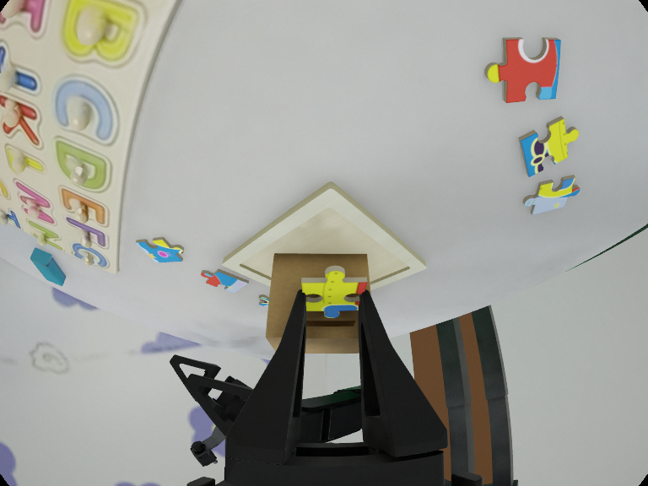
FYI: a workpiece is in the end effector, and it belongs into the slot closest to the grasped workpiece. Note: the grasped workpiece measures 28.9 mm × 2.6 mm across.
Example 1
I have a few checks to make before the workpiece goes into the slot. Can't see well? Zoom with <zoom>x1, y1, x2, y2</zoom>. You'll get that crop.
<zoom>290, 270, 400, 380</zoom>
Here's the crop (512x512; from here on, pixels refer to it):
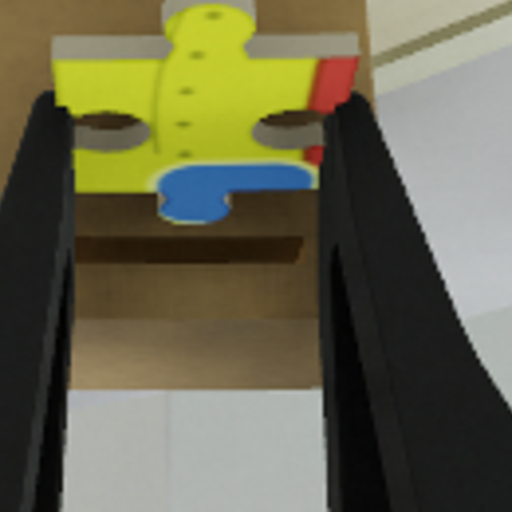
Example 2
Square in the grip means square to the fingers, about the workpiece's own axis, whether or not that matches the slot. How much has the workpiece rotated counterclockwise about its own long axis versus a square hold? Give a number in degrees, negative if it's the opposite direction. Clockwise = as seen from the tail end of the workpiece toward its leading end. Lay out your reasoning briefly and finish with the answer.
Across its leading end, its midline runs from (166, 215) to (218, 214)
Square in the fingers, that would run from (166, 214) to (218, 214)
So it's rolled about 1° counterclockwise
Answer: +1
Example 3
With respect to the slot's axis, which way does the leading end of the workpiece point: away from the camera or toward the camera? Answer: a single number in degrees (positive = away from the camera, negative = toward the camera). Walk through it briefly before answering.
If it were straight, the workpiece would be seen about 20° from end-on
It's seen about 24° from end-on
Its tail end leans 24 - 20 = 4° away from the camera, so its leading end points toward the camera
Answer: -4
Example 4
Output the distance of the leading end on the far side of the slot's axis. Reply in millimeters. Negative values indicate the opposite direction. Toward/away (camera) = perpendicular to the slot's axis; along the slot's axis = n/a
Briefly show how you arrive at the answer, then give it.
Leading end at (192, 214), slot at (185, 250)
Gap along the axis ≈ 5.6 mm
Pushed straight in, it lands at (190, 230)
Its miss has a component of 20.4 px away from the camera
Scale that way ≈ 7.61 px/mm
Offset = 20.4 / 7.61 = 2.7 mm
Answer: +2.7
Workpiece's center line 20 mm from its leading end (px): (199, 137)
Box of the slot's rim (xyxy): [63, 236, 306, 262]
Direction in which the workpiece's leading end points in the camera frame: [-0.01, 0.64, 0.77]
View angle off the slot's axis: 19 deg
